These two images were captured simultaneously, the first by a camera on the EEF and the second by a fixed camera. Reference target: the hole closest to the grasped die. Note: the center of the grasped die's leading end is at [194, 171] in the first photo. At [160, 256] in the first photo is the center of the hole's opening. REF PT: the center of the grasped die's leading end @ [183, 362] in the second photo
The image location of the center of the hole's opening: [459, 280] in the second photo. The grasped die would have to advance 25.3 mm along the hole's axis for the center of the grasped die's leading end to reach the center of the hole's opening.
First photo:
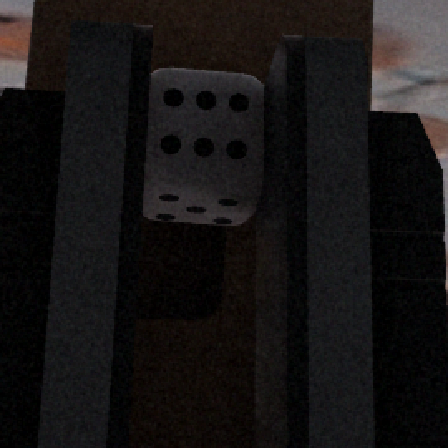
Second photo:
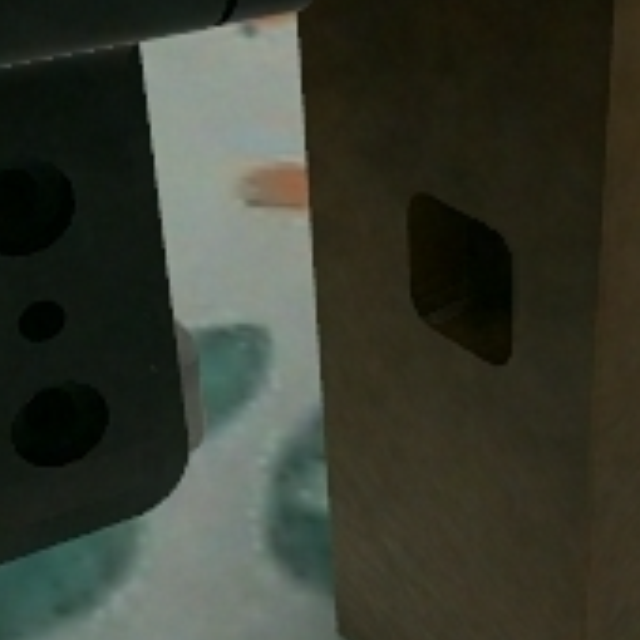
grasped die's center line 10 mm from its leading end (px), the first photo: [203, 132]
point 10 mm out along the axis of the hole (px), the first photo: [150, 227]
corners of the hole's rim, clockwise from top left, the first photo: [102, 194], [228, 198], [220, 320], [91, 316]
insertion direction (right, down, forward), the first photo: [0.04, 0.34, 0.94]
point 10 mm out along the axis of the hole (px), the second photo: [373, 318]
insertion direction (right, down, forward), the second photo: [0.69, -0.38, 0.61]
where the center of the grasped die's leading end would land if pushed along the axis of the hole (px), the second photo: [416, 262]
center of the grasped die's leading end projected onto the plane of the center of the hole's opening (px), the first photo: [215, 251]
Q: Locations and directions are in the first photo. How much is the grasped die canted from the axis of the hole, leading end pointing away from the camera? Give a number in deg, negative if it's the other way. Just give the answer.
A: 3
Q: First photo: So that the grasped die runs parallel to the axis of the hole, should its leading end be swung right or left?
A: right
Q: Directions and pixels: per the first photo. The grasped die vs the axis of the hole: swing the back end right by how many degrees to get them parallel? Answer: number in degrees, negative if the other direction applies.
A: -9
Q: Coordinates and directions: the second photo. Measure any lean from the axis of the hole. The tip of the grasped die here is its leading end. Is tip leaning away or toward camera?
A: toward
